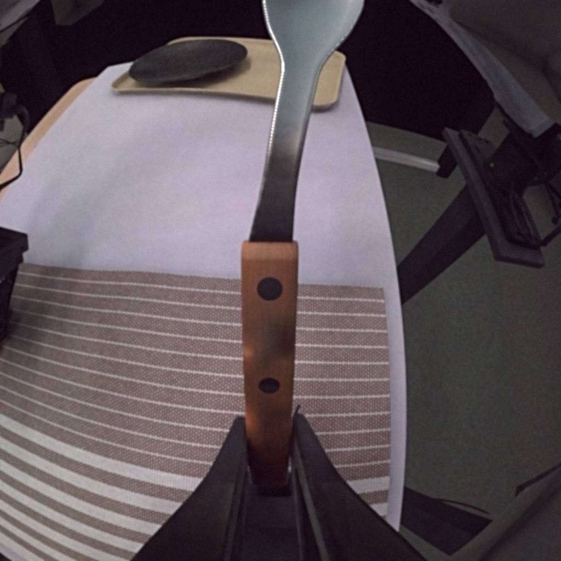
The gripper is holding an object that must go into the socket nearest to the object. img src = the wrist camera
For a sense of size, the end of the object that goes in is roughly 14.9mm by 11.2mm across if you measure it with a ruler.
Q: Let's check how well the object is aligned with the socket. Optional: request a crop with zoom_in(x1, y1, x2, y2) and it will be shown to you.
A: zoom_in(180, 341, 400, 561)
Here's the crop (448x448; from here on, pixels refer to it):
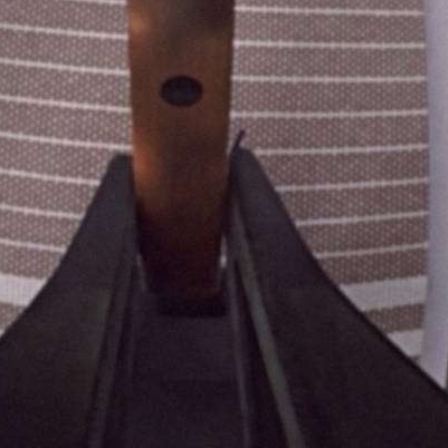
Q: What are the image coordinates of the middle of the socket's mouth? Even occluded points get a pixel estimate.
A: (190, 297)
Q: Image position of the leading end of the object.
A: (180, 277)
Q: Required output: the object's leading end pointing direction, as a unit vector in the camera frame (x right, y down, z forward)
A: [-0.04, 0.93, 0.36]
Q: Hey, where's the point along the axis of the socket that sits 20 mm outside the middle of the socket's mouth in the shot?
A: (192, 239)
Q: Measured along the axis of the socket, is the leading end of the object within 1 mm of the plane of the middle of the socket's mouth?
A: no
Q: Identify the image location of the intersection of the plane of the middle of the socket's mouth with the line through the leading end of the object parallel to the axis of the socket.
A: (179, 320)
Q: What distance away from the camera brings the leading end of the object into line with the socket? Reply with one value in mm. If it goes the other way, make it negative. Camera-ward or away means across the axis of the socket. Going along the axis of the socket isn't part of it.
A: 7
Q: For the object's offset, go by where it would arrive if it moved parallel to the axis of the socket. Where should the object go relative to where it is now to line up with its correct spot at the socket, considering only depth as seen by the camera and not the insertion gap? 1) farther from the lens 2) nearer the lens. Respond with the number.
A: 1
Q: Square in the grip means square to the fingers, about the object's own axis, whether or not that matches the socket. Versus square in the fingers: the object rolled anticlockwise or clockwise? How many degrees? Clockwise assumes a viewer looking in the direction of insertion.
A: clockwise, 1.8°
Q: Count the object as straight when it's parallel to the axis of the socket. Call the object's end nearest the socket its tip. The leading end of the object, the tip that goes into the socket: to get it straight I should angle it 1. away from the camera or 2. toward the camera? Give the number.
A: 2
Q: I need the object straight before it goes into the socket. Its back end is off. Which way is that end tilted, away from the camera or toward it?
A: Toward the camera.
